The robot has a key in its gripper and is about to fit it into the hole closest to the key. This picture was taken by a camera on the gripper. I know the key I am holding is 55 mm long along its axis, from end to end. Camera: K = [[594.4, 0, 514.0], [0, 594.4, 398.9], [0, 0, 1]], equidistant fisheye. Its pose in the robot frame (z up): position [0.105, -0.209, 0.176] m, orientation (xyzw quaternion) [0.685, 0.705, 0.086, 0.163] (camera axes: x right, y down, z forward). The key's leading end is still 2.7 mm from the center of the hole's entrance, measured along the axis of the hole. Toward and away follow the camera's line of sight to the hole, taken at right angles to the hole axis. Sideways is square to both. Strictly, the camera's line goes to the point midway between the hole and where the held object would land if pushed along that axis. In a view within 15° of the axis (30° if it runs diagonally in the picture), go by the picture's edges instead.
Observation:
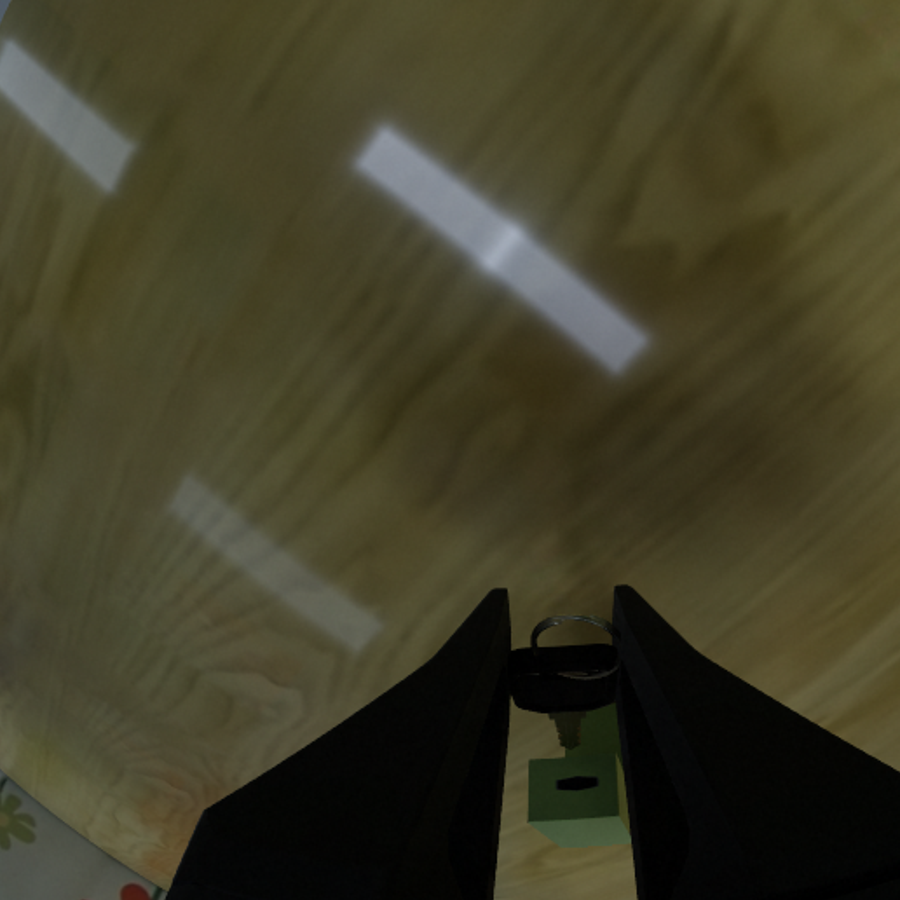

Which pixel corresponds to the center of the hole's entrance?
[577, 783]

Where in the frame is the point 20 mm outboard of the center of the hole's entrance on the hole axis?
[561, 760]

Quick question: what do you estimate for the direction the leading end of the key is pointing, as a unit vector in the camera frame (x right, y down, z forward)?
[0.11, 0.83, 0.55]

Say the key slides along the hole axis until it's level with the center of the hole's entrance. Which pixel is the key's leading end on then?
[572, 750]

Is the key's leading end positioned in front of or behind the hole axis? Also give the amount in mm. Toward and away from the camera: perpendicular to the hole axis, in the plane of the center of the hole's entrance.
behind, 8 mm

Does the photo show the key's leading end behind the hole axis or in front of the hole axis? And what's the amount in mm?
behind, 8 mm

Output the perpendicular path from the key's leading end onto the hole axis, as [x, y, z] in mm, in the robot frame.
[2.5, 1.6, 8.4]

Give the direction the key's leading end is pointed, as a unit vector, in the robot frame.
[0.97, 0.09, -0.24]

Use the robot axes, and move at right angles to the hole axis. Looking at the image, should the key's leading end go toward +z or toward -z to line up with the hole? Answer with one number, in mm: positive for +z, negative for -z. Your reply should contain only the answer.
8

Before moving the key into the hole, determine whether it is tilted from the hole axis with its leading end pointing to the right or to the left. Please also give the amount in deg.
left, 9°

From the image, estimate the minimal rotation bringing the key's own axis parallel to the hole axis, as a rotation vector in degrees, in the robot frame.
[1, 5, 7]

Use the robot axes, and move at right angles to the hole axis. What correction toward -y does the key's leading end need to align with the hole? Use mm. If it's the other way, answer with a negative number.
-2

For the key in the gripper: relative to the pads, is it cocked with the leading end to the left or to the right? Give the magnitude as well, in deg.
right, 3°
